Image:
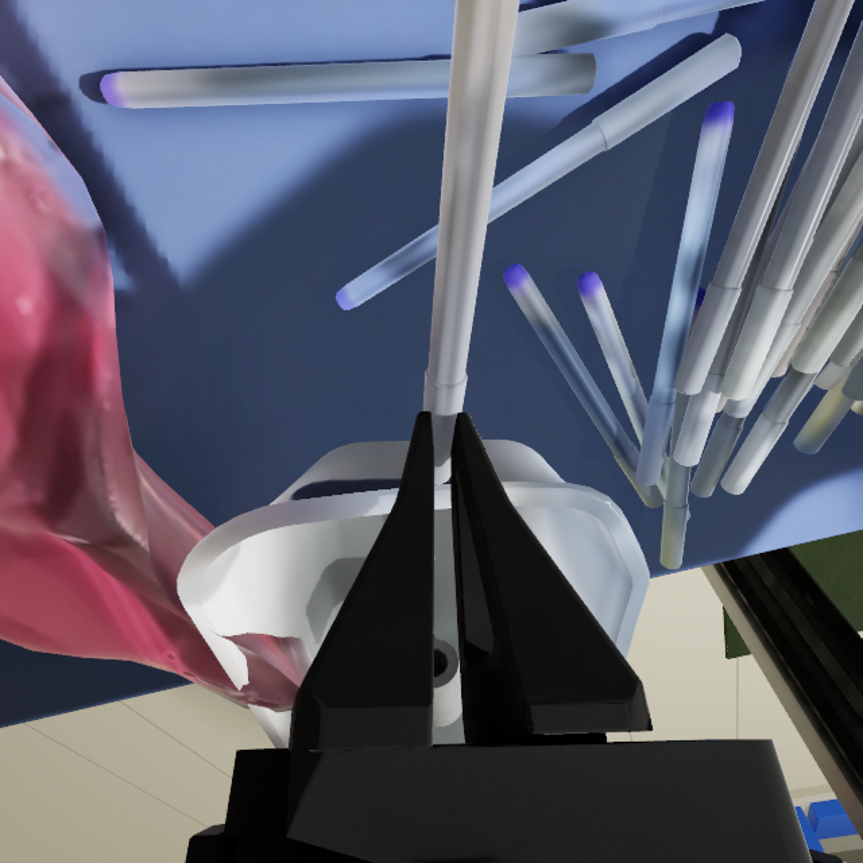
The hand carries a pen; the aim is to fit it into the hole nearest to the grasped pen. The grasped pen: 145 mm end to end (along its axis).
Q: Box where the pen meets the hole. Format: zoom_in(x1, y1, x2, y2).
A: zoom_in(200, 230, 720, 750)
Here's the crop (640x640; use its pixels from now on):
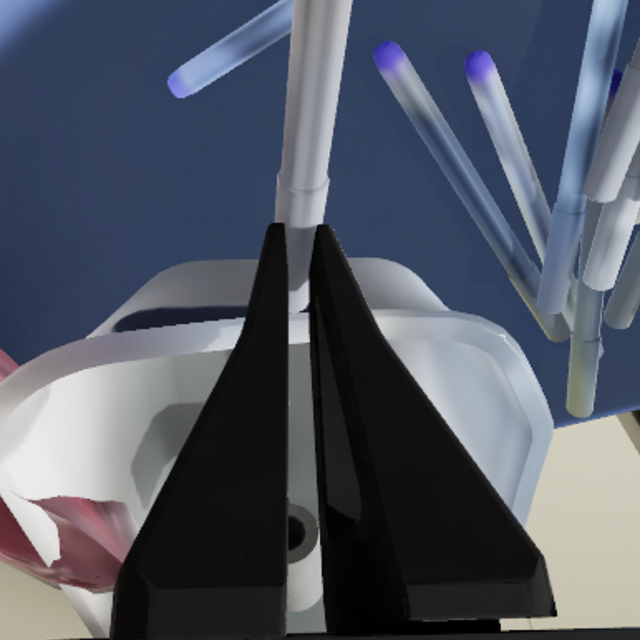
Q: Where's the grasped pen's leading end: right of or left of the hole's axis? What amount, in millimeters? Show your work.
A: Leading end at [289, 300], hole at [287, 532]
Gap along the axis ≈ 109.2 mm
Pushed straight in, it lands at [319, 535]
Its miss has a component of 31.6 px right
Scale that way ≈ 2.8 px/mm
Offset = 31.6 / 2.8 = 11.3 mm
Answer: right, 11.3 mm
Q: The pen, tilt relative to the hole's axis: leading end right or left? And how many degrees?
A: left, 7 degrees
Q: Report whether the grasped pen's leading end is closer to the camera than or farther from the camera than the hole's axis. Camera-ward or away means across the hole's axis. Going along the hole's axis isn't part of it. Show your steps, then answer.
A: Leading end at [289, 300], hole at [287, 532]
Gap along the axis ≈ 109.2 mm
Pushed straight in, it lands at [319, 535]
Its miss has a component of 8.1 px closer to the camera
Scale that way ≈ 2.67 px/mm
Offset = 8.1 / 2.67 = 3.0 mm
Answer: closer
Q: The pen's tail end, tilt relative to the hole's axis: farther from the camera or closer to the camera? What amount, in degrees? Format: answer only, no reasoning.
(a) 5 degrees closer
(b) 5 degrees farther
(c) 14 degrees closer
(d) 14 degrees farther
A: c
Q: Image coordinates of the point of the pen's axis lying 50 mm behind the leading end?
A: [306, 145]
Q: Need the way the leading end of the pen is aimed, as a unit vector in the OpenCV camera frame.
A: [-0.06, 0.66, 0.75]
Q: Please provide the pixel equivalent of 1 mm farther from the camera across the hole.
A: 2.6
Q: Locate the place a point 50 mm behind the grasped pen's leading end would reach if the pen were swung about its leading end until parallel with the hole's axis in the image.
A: [266, 116]
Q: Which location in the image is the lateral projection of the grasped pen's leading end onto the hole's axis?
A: [244, 300]
